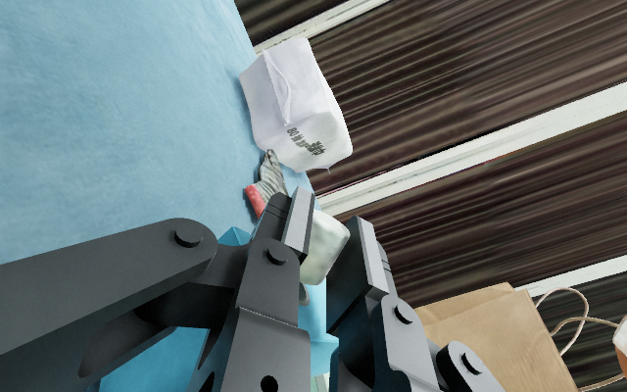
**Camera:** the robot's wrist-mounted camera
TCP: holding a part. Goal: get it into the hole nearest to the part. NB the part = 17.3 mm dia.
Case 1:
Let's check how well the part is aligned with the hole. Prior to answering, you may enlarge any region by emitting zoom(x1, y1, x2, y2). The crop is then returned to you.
zoom(240, 210, 380, 350)
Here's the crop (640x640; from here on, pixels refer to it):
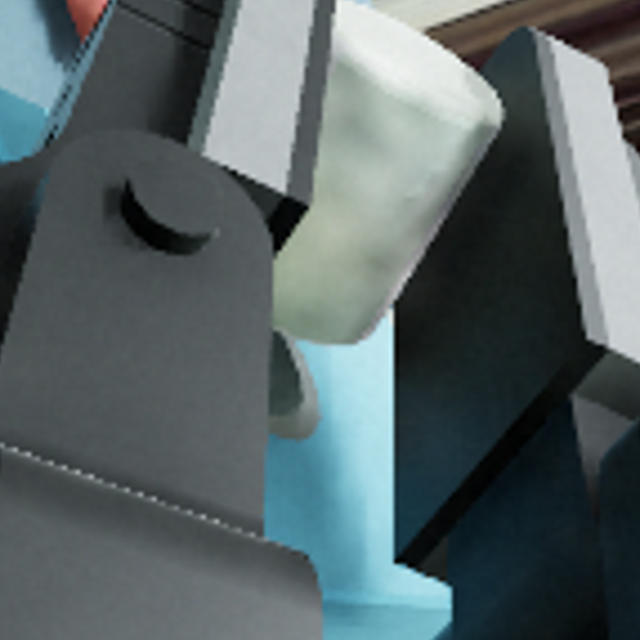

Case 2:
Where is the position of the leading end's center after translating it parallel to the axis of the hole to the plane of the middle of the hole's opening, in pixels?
[225, 324]

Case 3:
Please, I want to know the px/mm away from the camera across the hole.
4.6

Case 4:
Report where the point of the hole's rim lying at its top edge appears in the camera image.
[153, 231]

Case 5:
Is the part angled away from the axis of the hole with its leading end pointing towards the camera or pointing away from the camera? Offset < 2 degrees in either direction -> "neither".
away

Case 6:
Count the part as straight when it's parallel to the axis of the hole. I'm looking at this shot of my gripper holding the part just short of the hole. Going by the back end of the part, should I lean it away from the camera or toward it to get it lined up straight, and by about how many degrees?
Away from the camera, 7°

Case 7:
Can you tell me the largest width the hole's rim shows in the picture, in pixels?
229

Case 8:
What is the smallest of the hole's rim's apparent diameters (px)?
83

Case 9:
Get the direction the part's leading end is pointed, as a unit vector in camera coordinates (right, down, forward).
[-0.48, 0.85, 0.19]

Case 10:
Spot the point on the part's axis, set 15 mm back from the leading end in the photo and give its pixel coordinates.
[368, 123]

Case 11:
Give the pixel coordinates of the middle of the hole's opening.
[225, 320]

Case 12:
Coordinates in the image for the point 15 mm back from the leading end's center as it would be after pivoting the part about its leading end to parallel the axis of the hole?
[415, 158]

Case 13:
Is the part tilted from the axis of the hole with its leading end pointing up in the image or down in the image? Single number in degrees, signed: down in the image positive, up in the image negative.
17

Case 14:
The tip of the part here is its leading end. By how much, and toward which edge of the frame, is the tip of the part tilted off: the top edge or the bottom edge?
17° toward the bottom edge

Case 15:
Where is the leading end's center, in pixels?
[276, 280]

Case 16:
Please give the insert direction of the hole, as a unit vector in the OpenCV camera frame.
[-0.73, 0.67, 0.13]
